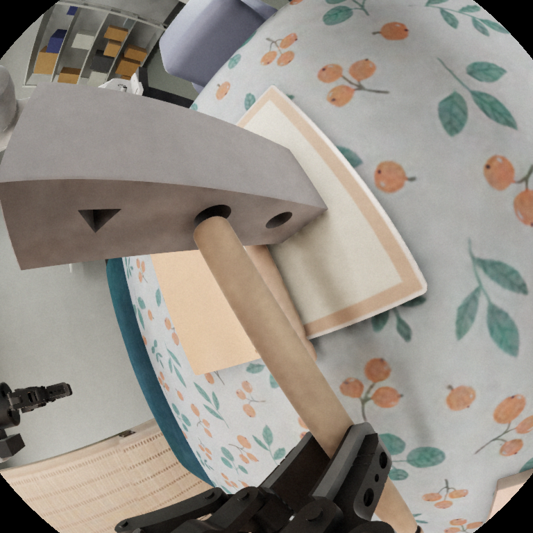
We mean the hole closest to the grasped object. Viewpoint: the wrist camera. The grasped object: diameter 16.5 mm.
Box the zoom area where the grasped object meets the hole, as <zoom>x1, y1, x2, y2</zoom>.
<zoom>100, 170, 290, 360</zoom>
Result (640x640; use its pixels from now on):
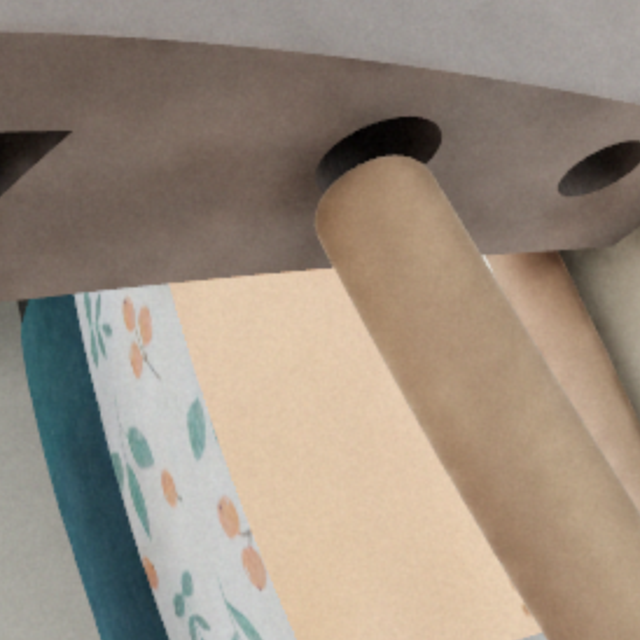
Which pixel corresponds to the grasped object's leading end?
(361, 180)
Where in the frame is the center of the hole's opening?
(379, 158)
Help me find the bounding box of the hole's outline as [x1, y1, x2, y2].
[314, 116, 442, 196]
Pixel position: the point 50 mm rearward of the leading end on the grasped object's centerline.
(562, 525)
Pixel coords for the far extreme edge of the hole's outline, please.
(389, 186)
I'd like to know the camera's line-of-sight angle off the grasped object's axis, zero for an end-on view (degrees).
61°
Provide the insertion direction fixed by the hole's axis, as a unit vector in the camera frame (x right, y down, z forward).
[-0.42, -0.88, 0.21]
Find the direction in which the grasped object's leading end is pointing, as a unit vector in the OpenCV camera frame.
[-0.52, -0.83, 0.21]
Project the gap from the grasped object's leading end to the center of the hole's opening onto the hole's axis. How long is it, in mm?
2 mm
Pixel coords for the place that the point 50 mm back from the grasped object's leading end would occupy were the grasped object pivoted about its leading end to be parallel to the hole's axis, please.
(519, 547)
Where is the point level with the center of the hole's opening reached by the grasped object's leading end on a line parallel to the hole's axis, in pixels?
(356, 169)
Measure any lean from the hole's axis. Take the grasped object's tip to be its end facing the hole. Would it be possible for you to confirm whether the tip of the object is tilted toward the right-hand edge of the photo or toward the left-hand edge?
It is tilted toward the left-hand edge.
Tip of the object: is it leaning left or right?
Left.
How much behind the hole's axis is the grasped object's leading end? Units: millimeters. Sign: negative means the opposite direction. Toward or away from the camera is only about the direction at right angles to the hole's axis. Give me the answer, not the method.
0
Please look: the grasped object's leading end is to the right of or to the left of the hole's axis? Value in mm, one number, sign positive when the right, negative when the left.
-3
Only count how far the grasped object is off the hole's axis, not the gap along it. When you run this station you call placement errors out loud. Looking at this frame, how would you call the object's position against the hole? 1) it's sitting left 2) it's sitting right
1
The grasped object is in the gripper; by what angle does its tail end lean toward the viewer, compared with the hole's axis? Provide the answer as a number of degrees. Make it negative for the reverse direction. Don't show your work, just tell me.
1
